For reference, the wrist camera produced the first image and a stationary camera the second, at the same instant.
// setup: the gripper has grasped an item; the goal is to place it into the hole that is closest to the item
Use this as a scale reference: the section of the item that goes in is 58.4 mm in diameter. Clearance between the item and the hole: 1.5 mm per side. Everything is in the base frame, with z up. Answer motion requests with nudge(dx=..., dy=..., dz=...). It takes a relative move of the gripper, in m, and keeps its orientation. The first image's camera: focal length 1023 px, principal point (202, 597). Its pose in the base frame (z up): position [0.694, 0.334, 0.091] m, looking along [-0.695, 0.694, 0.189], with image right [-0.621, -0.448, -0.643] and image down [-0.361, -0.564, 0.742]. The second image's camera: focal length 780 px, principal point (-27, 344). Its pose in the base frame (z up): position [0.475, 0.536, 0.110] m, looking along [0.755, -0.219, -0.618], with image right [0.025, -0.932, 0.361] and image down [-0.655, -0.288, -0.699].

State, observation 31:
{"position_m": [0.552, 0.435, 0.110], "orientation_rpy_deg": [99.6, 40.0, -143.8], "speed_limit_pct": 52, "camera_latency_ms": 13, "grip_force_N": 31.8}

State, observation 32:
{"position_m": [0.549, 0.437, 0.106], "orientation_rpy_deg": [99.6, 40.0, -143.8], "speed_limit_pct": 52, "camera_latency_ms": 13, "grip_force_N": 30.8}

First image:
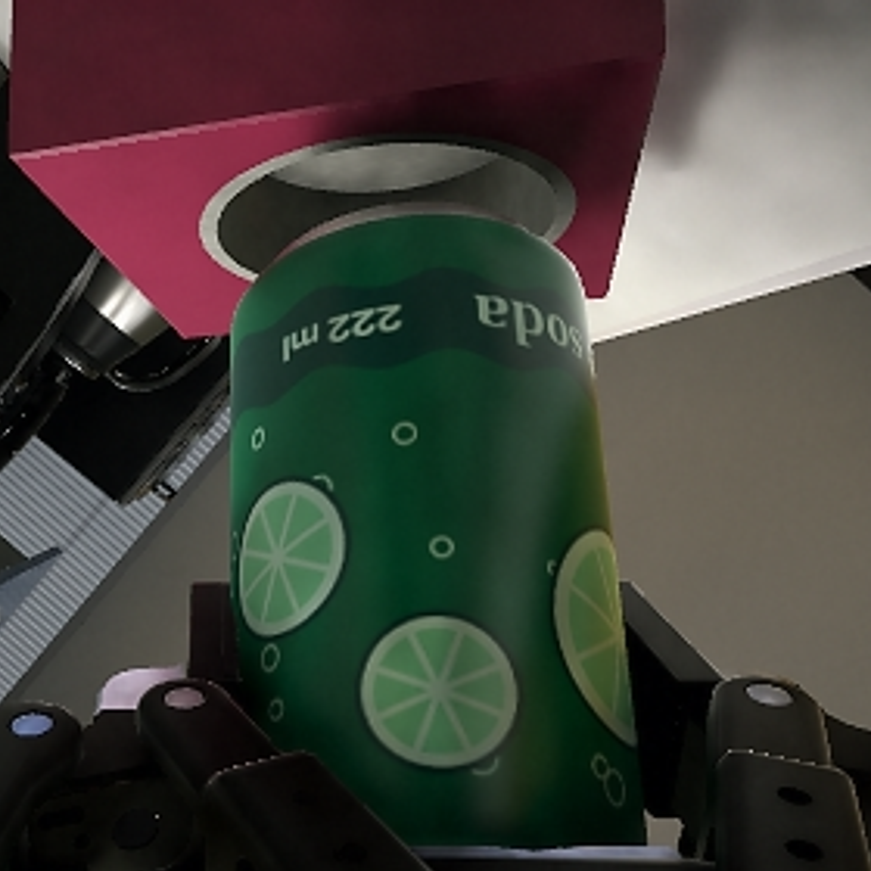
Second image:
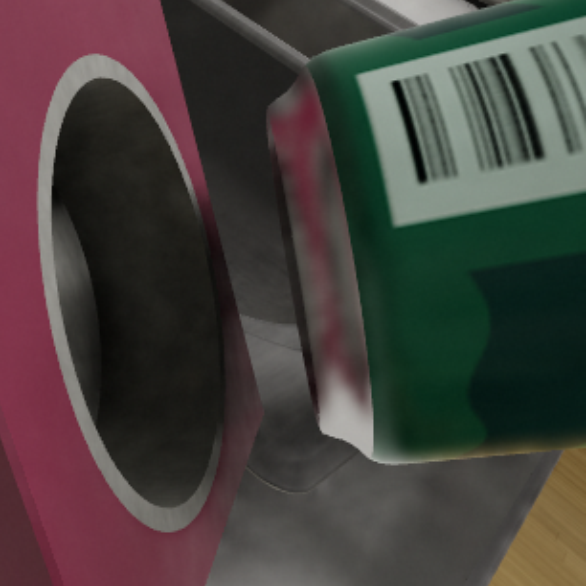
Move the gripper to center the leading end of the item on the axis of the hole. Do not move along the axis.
nudge(dx=-0.009, dy=0.009, dz=0.004)
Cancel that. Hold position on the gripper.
nudge(dx=0.000, dy=0.000, dz=0.000)
